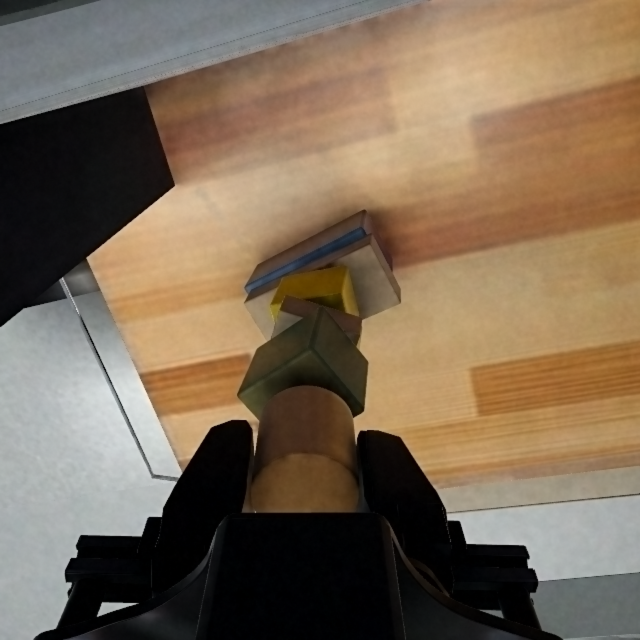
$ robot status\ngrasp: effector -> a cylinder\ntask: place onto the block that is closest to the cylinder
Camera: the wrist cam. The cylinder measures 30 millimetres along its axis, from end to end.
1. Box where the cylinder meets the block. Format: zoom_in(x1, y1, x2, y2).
zoom_in(190, 290, 420, 520)
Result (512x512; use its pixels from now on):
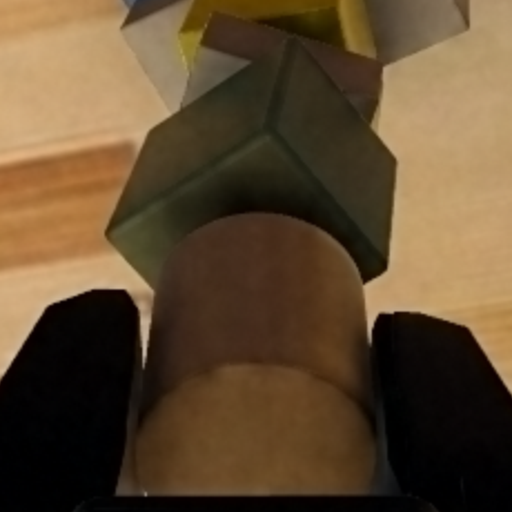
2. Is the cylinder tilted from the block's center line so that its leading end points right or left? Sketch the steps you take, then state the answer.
Leading end at (259, 299)
30 mm back along its center line: (256, 456)
If it were straight, that would be at (224, 453)
The difference has a component of 32.0 px right
At about 8.8 px/mm, that's 32.0 / 8.8 = 3.6 mm
Its tail end leans asin(3.6 / 30) = 7° that way, so its leading end points left
So: left
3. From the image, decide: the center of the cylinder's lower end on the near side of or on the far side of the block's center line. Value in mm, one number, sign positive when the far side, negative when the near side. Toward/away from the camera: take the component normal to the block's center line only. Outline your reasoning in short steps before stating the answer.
Leading end at (259, 299), block at (244, 254)
Gap along the axis ≈ 7.0 mm
Pushed straight on, it lands at (266, 269)
Its miss has a component of 9.5 px to the far side
Scale that way ≈ 6.05 px/mm
Offset = 9.5 / 6.05 = 1.6 mm
So: 1.6
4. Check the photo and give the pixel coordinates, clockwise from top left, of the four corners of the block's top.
(98, 236), (269, 127), (392, 272), (221, 370)
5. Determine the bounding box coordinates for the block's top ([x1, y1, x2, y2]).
[98, 127, 392, 370]
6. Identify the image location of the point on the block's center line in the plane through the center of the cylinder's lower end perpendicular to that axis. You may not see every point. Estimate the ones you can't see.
(236, 283)
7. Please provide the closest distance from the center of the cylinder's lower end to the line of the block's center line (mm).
3.8 mm
